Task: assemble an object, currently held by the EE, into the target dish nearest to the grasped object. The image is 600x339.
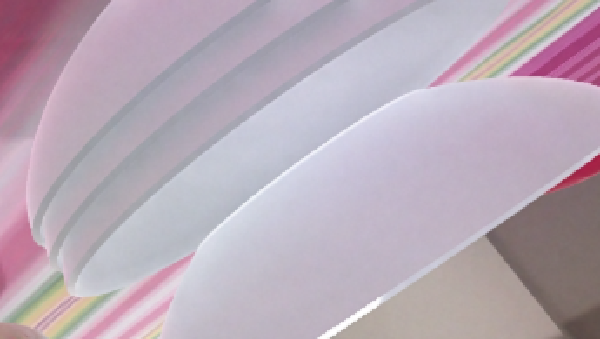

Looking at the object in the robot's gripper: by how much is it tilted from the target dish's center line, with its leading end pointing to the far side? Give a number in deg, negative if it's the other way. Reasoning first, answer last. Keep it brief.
If it were straight, the object would be seen about 83° from end-on
It's seen about 84° from end-on
Its back end leans 84 - 83 = 1° to the far side, so its leading end points to the near side
=> -1
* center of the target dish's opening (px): [285, 154]
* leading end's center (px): [306, 176]
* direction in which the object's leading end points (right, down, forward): [-0.56, -0.82, 0.11]
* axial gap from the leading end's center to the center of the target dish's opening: 5.2 mm
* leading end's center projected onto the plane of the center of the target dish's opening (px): [286, 147]
